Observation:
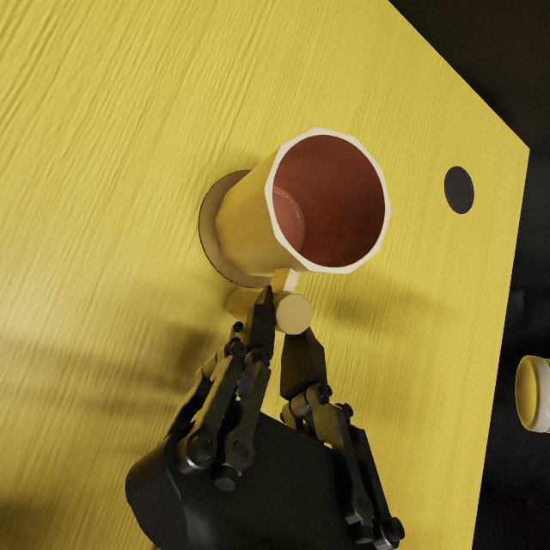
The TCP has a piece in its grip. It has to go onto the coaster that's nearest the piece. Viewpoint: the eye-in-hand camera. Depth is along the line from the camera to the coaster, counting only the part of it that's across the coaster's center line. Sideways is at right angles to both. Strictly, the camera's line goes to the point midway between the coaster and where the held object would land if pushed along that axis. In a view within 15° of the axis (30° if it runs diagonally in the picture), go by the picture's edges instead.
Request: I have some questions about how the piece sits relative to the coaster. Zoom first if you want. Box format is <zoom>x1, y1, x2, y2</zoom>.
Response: <zoom>150, 130, 390, 370</zoom>
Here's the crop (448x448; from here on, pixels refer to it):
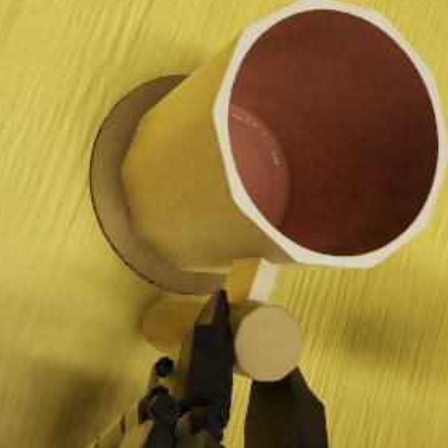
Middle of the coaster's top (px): (199, 184)
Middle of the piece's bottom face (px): (212, 183)
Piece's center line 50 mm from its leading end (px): (262, 163)
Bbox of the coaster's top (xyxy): [91, 75, 291, 295]
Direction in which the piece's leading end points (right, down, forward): [-0.40, 0.02, 0.91]
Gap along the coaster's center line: 8.1 mm
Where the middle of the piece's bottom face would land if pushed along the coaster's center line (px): (204, 186)

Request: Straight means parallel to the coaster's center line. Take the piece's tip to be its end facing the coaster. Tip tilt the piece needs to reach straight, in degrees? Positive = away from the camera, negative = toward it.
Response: -6°

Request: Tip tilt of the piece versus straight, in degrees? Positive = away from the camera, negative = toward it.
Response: +6°

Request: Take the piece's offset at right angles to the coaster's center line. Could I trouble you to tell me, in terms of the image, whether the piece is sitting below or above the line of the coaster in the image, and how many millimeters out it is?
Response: Below, 1.3 mm

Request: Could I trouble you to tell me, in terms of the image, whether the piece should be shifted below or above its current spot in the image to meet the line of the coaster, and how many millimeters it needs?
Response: Above, 1.3 mm

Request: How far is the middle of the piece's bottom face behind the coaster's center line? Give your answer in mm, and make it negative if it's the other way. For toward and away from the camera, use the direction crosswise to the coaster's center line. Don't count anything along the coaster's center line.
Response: +1.8

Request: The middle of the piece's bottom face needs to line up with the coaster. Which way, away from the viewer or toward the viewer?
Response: Toward
